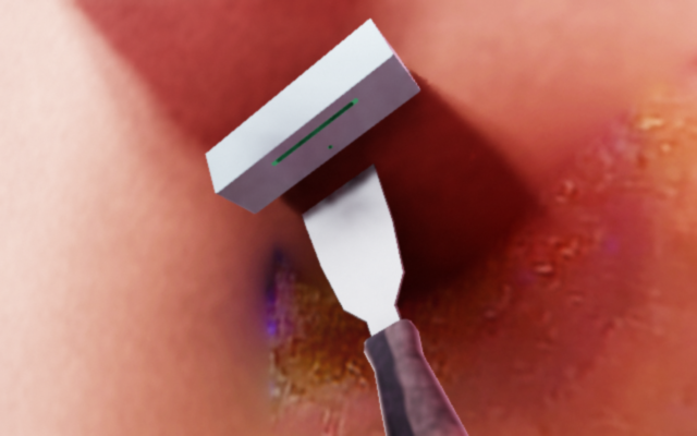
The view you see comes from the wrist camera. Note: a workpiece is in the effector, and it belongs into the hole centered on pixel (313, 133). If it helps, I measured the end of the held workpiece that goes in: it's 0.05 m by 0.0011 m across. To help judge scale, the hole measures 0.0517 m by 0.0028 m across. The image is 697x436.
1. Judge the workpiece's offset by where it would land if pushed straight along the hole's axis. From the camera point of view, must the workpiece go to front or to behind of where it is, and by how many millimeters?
To front, 26.8 mm

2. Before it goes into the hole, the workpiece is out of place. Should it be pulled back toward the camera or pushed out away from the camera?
Pulled back

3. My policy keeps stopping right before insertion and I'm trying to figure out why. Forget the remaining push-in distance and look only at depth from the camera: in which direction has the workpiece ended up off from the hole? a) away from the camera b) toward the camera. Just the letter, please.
a

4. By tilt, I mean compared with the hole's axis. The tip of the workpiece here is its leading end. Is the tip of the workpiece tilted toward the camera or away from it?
away

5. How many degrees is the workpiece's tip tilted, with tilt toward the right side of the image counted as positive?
3°
